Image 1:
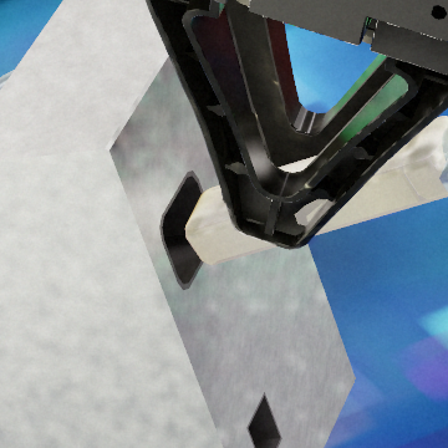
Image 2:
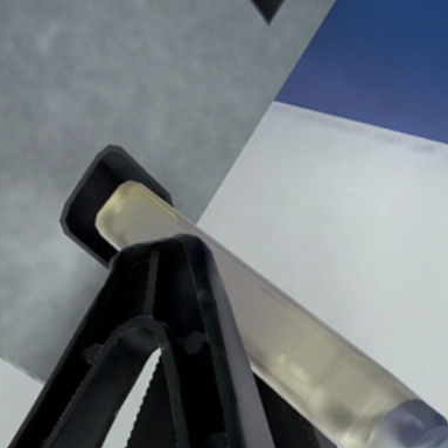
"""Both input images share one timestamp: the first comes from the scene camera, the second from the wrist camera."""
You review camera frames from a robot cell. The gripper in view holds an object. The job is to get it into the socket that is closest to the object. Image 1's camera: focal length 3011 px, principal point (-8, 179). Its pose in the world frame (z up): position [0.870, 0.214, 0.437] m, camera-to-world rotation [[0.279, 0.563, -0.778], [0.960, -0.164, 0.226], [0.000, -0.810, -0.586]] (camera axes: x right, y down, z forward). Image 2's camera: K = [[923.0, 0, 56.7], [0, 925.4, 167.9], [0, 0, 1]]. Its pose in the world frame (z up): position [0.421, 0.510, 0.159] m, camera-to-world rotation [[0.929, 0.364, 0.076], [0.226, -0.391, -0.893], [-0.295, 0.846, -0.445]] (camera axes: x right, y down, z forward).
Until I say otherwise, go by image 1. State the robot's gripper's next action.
Swing the object's tail end 10° toward the bottom of the picture and 7° away from the viewer, pivoting on its leading end. Roll it 3° clockwise, as seen from its tail end. Then push it straight in.
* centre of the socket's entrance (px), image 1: (188, 229)
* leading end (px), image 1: (202, 229)
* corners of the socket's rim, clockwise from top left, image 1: (192, 168), (216, 233), (184, 291), (158, 225)
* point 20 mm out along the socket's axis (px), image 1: (285, 220)
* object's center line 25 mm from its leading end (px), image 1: (312, 196)
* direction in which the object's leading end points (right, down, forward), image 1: [-0.77, 0.26, 0.58]
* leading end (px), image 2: (130, 216)
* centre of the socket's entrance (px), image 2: (119, 213)
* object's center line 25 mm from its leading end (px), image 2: (228, 296)
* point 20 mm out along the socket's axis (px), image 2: (208, 250)
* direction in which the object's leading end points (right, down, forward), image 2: [-0.47, -0.40, 0.79]
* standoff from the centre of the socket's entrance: 2.8 mm
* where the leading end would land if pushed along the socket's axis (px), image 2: (119, 211)
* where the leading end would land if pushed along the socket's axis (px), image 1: (188, 230)
